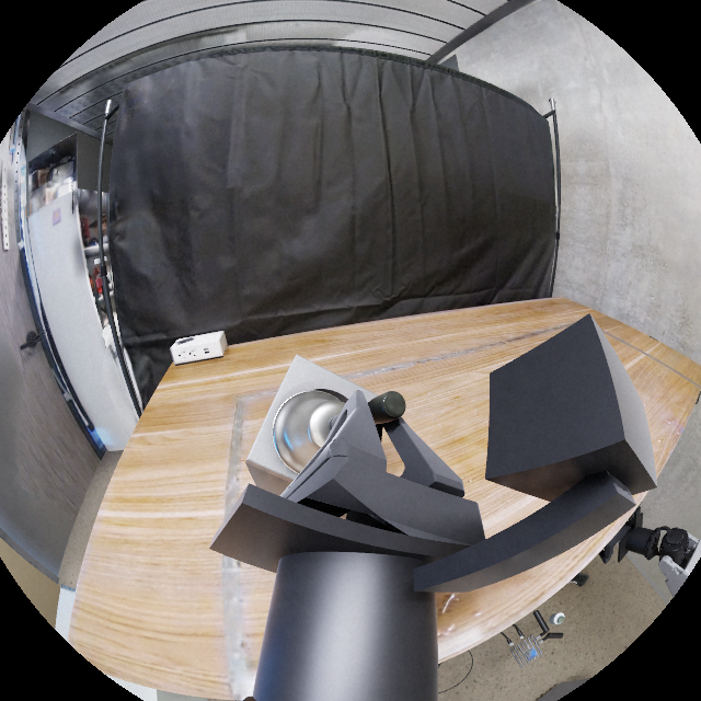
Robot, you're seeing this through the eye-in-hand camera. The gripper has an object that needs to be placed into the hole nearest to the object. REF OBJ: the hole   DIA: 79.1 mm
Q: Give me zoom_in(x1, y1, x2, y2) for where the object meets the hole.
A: zoom_in(210, 290, 450, 530)
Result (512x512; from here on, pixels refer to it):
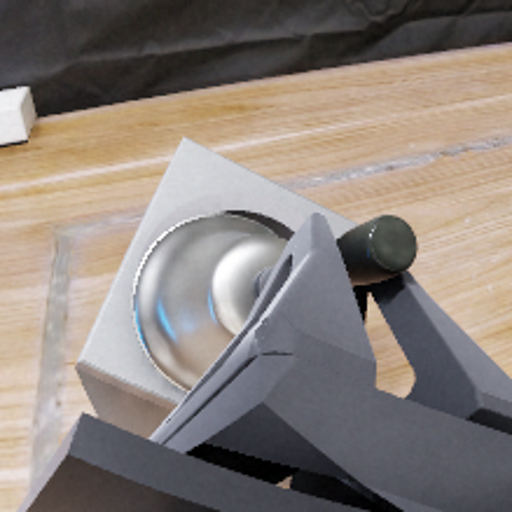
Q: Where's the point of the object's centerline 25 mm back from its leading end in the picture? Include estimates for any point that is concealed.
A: [245, 299]
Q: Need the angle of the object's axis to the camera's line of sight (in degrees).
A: 18
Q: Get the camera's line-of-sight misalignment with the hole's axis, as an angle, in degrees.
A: 23
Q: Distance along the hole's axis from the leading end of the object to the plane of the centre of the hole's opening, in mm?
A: Unclear at this size: about 0 to 16 mm. A closer look would help.
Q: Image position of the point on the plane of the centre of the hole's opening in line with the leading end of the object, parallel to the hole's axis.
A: [221, 309]
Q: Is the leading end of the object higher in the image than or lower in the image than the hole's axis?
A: Lower
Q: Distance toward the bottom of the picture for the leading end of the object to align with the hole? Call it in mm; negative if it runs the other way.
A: -6.8
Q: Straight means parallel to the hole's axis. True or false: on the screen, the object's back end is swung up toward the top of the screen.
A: False
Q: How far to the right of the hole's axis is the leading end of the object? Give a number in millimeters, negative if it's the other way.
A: -11.1
